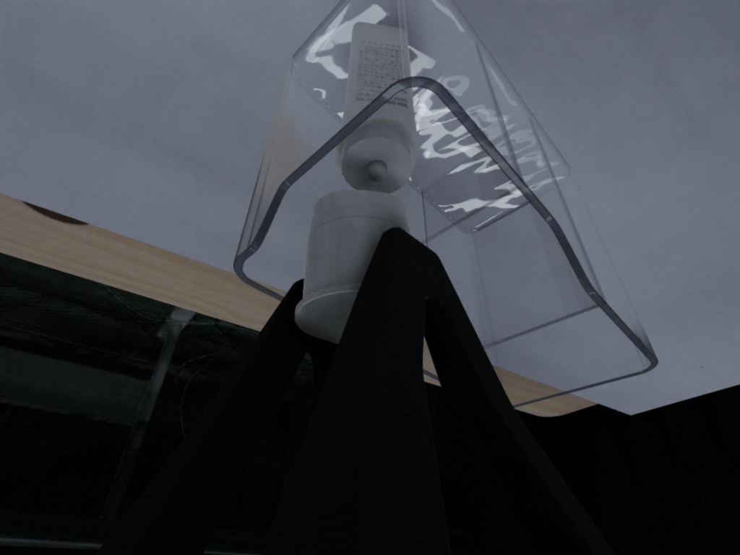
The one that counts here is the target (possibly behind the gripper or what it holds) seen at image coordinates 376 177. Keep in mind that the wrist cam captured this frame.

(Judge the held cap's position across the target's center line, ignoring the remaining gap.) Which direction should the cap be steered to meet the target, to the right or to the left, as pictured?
It should be steered to the right.
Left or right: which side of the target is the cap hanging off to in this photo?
left
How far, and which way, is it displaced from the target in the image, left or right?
4.1 mm left
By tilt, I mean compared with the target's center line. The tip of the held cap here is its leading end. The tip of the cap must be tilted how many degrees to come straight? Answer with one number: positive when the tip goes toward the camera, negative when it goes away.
-7°
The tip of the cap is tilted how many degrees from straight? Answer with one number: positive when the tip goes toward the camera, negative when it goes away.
+7°
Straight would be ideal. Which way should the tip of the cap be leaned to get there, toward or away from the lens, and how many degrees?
Away from the lens, 7°
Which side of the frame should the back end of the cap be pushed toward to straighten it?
Left
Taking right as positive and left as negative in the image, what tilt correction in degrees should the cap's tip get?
2°
